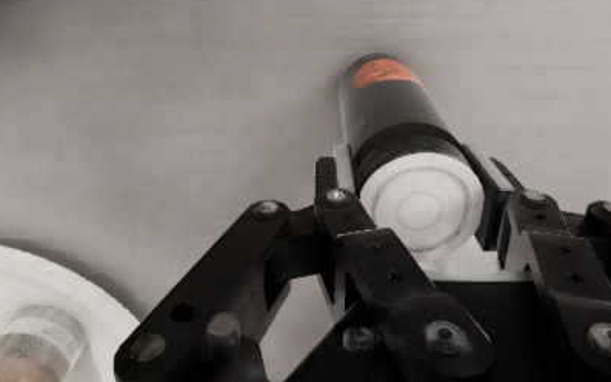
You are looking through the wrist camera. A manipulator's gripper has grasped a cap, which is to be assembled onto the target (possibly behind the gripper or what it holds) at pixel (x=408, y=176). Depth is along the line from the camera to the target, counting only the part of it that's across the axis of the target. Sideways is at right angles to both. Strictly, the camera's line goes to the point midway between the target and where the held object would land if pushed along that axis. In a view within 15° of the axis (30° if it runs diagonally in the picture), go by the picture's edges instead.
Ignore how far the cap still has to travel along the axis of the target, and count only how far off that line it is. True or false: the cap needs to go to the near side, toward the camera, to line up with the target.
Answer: True

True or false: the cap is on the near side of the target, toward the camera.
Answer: False
